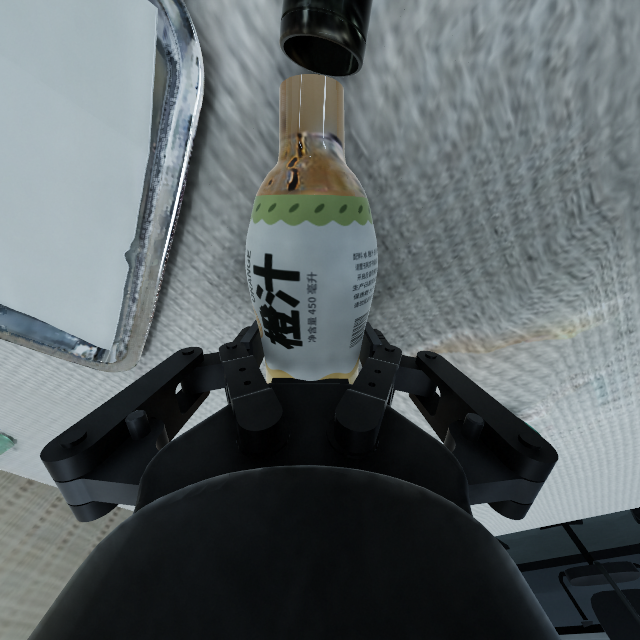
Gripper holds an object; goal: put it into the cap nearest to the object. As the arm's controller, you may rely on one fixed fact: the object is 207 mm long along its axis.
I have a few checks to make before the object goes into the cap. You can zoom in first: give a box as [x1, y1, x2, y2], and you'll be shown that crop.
[160, 0, 520, 360]
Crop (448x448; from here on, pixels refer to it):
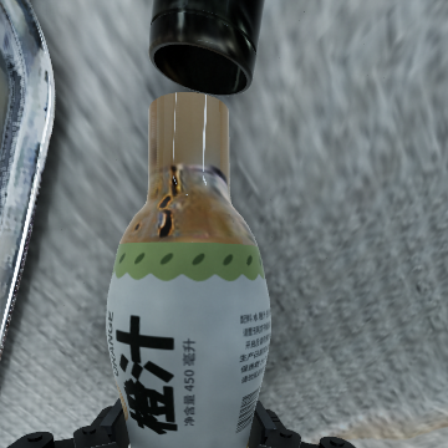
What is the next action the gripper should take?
Swing the object's tail end 8.7° left and 6.5° away from the camera, pivoting on its leading end. Shift the object 2.3 mm right and 2.7 mm toward the camera. Then guide it straight in.
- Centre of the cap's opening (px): (201, 72)
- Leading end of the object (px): (188, 113)
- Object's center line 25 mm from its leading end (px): (189, 205)
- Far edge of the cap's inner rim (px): (198, 91)
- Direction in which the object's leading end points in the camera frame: [0.01, -0.90, -0.44]
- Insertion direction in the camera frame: [0.17, -0.83, -0.53]
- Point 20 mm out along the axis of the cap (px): (190, 157)
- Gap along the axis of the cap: 8.9 mm
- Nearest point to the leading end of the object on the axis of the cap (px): (196, 112)
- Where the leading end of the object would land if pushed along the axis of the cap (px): (193, 74)
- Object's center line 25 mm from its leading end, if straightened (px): (178, 205)
